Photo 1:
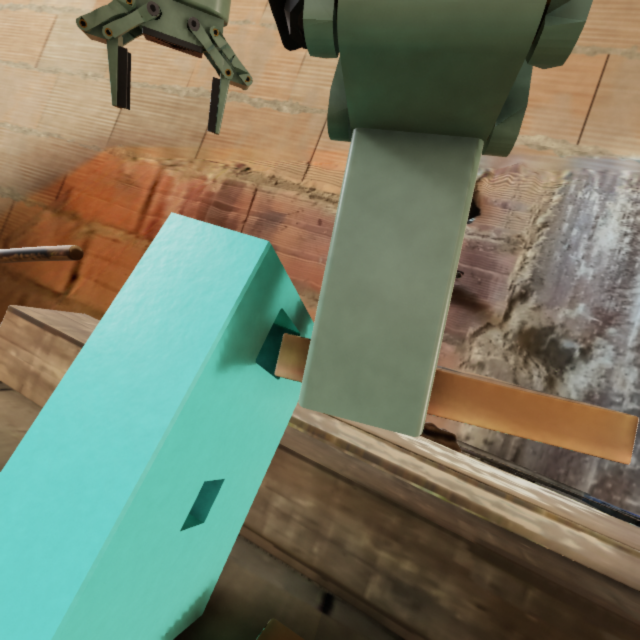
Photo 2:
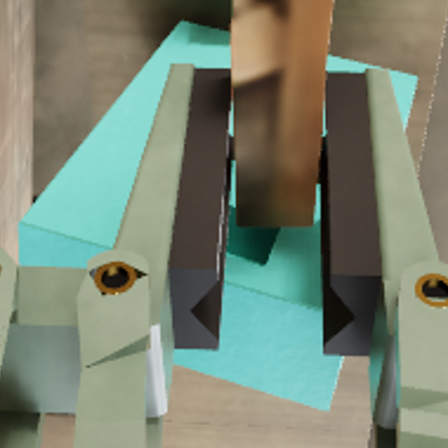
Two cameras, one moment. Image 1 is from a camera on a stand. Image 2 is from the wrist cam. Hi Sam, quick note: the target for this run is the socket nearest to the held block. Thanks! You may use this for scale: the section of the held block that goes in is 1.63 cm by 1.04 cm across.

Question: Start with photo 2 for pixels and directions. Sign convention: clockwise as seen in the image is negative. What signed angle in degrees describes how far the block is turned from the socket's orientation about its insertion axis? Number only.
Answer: 15
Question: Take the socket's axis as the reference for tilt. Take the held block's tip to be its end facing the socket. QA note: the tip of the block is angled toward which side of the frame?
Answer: Right
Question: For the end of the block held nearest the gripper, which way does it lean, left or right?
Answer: left
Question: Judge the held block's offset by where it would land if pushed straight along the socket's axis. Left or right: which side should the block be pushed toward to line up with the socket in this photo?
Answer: left
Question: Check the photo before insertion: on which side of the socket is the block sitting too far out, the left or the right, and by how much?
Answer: The right, 9.7 mm
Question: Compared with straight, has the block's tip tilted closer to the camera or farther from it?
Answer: Farther from the camera.
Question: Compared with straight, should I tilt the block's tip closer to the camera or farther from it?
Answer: Closer to the camera.
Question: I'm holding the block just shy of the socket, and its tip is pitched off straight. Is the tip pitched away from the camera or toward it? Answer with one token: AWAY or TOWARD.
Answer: AWAY
